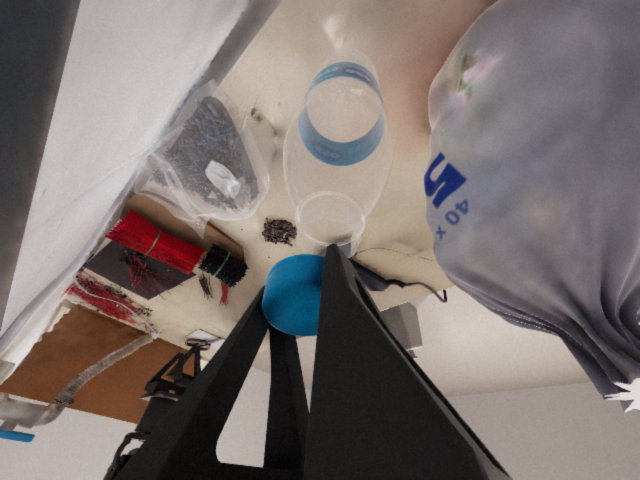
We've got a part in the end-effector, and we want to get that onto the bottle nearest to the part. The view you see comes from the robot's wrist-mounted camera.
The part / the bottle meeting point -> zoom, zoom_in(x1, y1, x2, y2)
zoom_in(240, 170, 430, 360)
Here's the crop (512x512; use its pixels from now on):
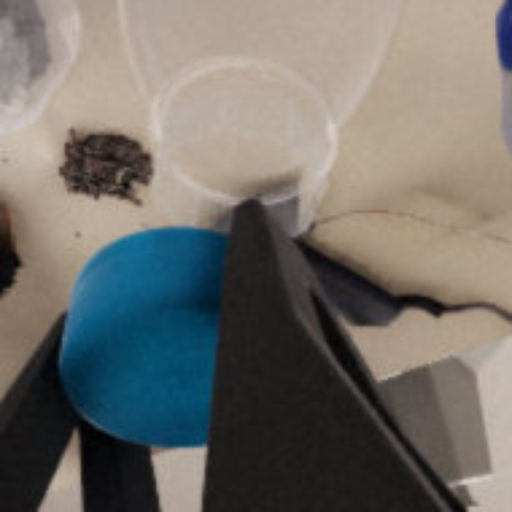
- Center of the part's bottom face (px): (180, 307)
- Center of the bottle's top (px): (235, 193)
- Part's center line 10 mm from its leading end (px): (177, 359)
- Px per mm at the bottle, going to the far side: 4.6
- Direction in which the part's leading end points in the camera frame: [-0.01, -0.60, 0.80]
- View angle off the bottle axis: 45.7°
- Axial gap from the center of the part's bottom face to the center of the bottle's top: 12.7 mm
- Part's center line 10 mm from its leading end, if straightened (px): (170, 365)
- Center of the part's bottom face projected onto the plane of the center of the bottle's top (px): (190, 243)
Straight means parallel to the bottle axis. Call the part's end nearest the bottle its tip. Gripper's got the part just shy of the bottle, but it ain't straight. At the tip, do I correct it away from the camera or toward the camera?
Toward
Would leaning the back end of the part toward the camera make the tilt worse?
Yes
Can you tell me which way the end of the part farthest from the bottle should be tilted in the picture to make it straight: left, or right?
Left
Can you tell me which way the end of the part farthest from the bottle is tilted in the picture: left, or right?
Right
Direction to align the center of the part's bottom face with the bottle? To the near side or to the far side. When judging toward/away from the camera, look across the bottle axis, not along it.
Near side
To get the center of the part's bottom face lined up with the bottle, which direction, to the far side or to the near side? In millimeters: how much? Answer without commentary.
Near side, 13.2 mm
